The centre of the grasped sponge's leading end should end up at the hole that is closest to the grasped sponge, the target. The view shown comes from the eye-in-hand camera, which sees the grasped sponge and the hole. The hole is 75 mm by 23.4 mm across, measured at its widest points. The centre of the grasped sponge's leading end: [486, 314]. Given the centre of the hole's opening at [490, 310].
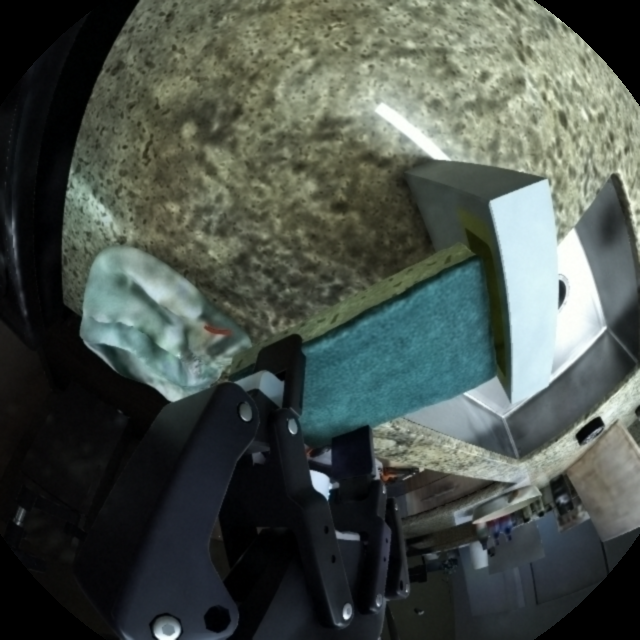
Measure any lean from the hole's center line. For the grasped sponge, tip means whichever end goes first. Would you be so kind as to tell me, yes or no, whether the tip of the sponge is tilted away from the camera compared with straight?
Yes
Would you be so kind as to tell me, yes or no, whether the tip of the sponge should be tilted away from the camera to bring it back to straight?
No
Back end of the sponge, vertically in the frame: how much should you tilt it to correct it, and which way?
3°, up
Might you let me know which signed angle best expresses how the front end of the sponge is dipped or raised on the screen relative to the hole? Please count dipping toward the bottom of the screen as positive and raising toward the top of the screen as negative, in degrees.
-3°
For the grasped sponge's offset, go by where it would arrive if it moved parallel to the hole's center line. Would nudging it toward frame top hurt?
No
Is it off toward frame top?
No
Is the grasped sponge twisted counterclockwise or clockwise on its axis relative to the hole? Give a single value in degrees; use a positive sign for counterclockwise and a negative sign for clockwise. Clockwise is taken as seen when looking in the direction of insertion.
0
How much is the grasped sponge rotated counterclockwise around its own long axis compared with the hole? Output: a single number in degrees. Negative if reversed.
0
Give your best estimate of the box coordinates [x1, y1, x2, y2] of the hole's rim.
[465, 228, 505, 375]
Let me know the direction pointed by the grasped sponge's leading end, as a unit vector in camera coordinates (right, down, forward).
[0.86, -0.43, -0.28]
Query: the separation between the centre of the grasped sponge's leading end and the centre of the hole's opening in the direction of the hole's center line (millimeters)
2.0
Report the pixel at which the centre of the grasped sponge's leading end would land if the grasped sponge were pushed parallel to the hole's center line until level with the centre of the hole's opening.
[489, 312]
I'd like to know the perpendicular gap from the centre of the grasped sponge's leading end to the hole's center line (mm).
3.3
